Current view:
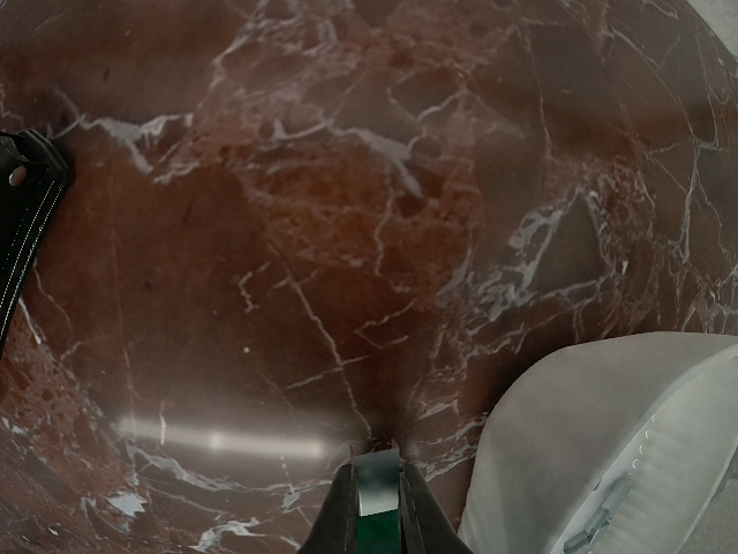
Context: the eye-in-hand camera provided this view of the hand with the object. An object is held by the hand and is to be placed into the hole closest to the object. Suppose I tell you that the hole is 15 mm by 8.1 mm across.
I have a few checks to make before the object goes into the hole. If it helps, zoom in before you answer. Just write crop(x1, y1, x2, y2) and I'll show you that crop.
crop(290, 394, 450, 554)
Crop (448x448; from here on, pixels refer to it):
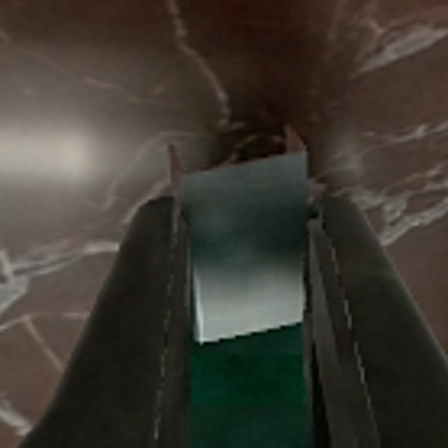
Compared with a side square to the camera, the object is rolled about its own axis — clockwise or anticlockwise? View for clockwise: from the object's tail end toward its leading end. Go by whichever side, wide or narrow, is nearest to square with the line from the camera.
anticlockwise
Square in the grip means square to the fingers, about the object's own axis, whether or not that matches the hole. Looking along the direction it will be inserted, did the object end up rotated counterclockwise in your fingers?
Yes
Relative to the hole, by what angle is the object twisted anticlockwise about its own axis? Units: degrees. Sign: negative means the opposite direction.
15
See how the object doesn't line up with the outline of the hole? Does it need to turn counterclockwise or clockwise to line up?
clockwise
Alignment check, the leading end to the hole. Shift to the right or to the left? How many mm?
left, 0.1 mm
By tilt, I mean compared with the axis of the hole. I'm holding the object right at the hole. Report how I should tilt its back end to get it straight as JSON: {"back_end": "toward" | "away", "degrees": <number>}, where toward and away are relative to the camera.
{"back_end": "toward", "degrees": 4}
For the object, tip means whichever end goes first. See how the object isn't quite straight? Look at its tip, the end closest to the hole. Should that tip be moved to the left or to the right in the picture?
Left
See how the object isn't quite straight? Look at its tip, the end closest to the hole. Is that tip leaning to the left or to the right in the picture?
Right
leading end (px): (247, 315)
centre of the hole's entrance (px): (244, 379)
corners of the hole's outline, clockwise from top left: (180, 354), (308, 354), (312, 404), (177, 403)
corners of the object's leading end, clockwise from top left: (184, 309), (294, 287), (312, 318), (196, 343)
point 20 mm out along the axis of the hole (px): (248, 260)
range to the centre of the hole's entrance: 12.1 cm
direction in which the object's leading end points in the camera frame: [0.05, 1.00, 0.07]
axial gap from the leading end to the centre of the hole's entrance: 9.8 mm
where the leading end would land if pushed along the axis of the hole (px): (245, 369)
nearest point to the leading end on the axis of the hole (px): (246, 325)
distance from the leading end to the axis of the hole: 1.7 mm
